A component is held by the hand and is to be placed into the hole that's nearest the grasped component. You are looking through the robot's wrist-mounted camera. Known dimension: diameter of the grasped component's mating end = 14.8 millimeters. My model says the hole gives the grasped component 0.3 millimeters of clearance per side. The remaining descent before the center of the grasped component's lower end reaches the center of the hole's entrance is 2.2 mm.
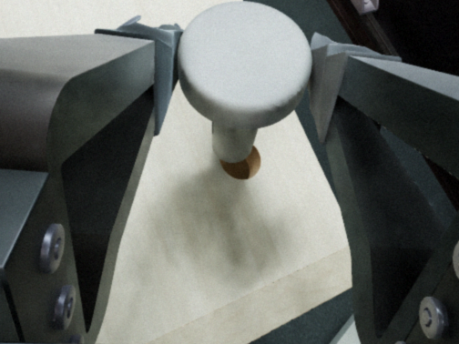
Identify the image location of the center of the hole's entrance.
(240, 158)

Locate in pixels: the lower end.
(232, 144)

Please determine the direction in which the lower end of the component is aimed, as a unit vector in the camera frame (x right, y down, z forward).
[-0.12, 0.46, 0.88]

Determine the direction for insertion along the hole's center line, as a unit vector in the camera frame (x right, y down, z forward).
[-0.37, 0.40, 0.84]

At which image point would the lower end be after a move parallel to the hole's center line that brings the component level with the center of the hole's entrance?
(230, 146)

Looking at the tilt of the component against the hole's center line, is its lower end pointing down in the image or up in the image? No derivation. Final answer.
down

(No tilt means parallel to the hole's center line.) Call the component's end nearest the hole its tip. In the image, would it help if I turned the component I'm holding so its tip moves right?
No

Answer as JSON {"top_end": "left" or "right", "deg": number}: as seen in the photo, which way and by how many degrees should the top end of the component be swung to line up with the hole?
{"top_end": "right", "deg": 14}

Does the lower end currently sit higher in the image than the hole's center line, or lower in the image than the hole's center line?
higher

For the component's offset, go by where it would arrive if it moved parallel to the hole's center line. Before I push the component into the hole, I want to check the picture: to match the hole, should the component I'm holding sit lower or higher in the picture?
lower
